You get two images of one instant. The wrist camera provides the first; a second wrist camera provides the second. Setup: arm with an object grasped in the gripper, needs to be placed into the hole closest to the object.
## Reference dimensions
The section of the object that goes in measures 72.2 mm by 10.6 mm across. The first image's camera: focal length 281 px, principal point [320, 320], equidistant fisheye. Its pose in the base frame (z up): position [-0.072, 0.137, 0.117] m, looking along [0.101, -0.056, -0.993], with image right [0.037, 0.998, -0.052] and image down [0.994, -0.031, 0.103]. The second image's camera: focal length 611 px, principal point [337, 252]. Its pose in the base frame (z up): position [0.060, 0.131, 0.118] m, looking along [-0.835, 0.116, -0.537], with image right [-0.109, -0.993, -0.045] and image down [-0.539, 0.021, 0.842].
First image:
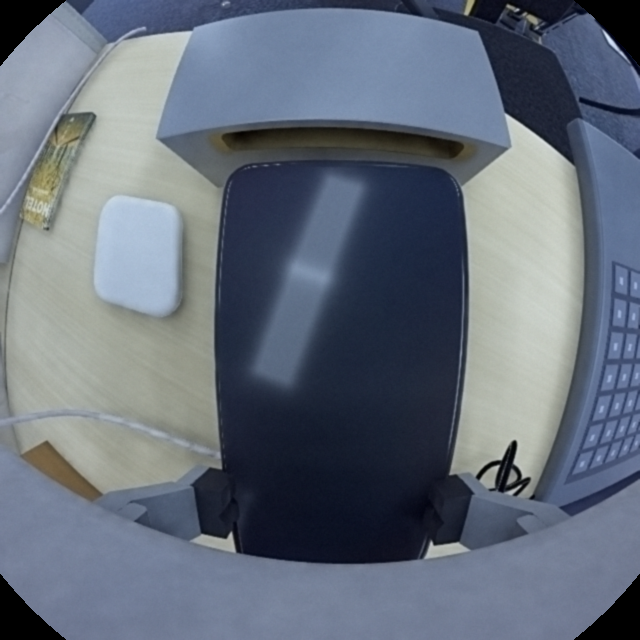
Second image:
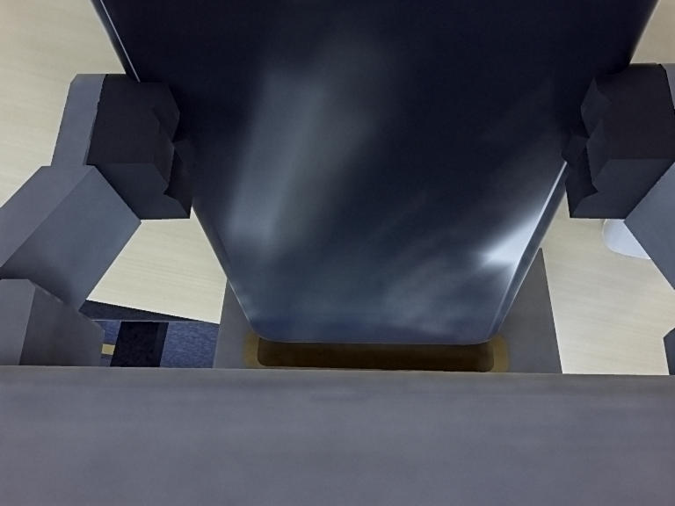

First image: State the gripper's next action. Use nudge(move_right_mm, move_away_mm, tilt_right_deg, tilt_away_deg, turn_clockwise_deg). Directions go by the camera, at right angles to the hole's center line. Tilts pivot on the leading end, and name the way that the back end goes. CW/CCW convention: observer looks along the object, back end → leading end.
nudge(-0.3, -3.6, -2, 5, 0)

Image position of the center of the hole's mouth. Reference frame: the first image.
[343, 137]

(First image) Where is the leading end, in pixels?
[343, 164]

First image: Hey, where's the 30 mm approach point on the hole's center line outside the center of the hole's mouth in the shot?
[340, 231]

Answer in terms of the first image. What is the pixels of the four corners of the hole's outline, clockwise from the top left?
[217, 134], [468, 144], [453, 160], [231, 151]

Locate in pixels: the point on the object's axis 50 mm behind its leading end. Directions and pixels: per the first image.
[342, 331]

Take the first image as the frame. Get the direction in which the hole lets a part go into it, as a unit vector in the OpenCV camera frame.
[0.04, -0.99, -0.10]

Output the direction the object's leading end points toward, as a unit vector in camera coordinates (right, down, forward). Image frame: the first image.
[0.02, -1.00, -0.02]

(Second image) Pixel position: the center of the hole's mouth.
[374, 350]

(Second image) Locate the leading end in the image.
[374, 330]

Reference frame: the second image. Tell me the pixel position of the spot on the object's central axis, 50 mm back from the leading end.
[372, 253]

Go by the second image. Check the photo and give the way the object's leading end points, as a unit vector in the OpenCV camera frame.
[0.06, 0.47, 0.88]

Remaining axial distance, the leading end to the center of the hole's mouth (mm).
7.5 mm

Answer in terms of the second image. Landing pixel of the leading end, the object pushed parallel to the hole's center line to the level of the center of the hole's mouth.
[373, 340]

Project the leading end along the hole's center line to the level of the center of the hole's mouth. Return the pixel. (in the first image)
[344, 143]

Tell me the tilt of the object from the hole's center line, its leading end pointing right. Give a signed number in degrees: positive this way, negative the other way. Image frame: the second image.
1

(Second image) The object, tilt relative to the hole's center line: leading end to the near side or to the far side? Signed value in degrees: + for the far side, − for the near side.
5

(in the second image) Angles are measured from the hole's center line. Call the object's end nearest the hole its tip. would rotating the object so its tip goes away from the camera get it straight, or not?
no
